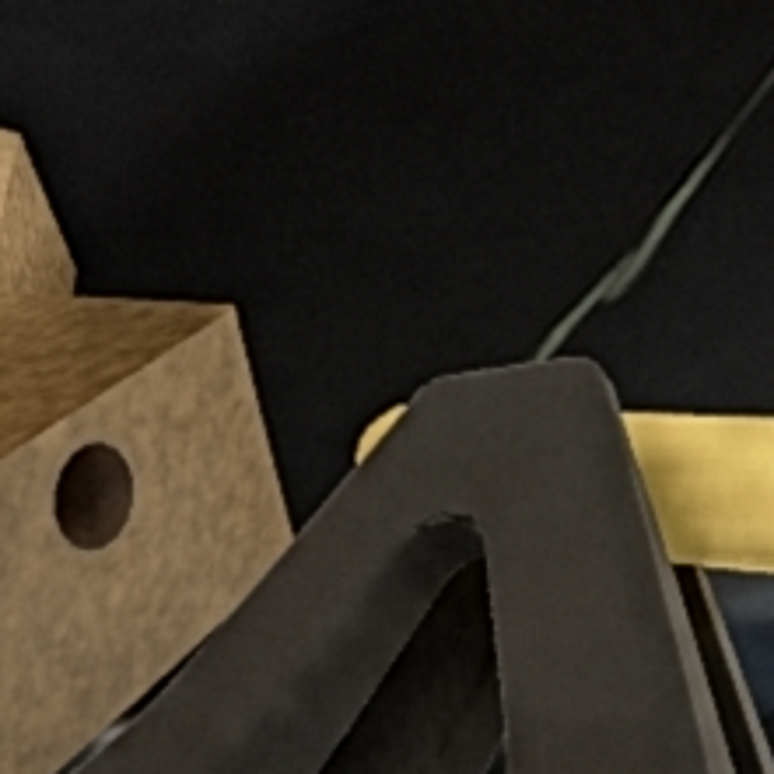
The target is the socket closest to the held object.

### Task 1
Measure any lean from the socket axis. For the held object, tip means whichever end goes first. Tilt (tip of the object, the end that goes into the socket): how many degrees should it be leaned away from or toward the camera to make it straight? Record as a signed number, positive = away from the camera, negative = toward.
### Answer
-7°
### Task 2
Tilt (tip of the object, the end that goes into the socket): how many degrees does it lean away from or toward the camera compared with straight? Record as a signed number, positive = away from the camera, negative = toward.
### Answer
7°
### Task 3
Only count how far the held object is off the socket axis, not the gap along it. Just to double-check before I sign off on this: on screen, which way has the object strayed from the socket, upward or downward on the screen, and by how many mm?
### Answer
Upward, 7 mm
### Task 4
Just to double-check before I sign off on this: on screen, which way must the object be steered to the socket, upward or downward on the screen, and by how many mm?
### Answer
Downward, 7 mm
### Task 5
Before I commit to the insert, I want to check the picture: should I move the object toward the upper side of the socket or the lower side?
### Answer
Move it toward the lower side in the picture.
